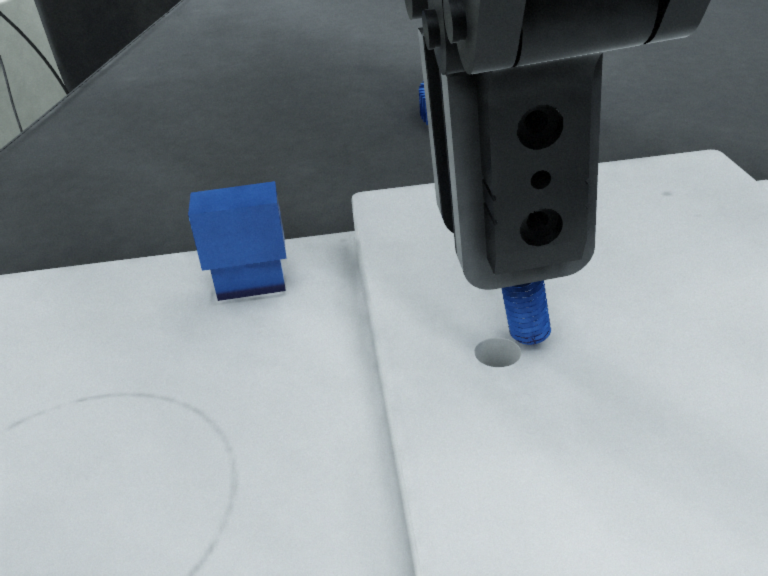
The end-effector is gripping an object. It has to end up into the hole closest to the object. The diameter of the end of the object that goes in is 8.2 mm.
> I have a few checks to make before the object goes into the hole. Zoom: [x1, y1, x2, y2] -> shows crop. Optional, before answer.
[460, 230, 620, 390]
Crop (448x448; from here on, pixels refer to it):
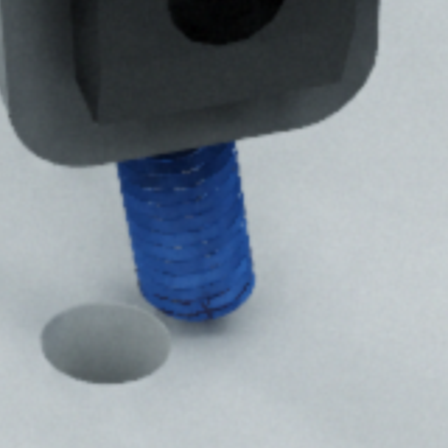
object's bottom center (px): x=197, y=284
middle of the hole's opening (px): x=105, y=340
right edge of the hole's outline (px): x=170, y=343
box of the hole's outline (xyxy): [42, 301, 169, 382]
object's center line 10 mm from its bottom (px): x=178, y=179
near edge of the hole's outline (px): x=103, y=382
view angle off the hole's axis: 50°
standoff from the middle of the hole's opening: 1.7 mm
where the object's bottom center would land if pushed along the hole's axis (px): x=196, y=302
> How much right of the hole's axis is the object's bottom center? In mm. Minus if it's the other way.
+6.2
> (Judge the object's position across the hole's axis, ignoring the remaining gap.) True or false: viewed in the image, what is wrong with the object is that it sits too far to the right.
True
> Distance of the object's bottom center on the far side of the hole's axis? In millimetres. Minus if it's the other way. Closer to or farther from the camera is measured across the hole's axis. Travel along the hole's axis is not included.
+4.7
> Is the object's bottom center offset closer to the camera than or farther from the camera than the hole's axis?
farther
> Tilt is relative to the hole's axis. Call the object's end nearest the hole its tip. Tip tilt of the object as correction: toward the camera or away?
As correction, the tip should be tilted 6° toward the camera.
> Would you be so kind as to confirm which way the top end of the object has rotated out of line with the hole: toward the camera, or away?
Toward
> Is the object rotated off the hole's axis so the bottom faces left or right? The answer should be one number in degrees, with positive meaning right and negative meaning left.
+9
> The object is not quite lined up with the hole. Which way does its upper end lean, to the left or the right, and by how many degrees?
To the left, 9°
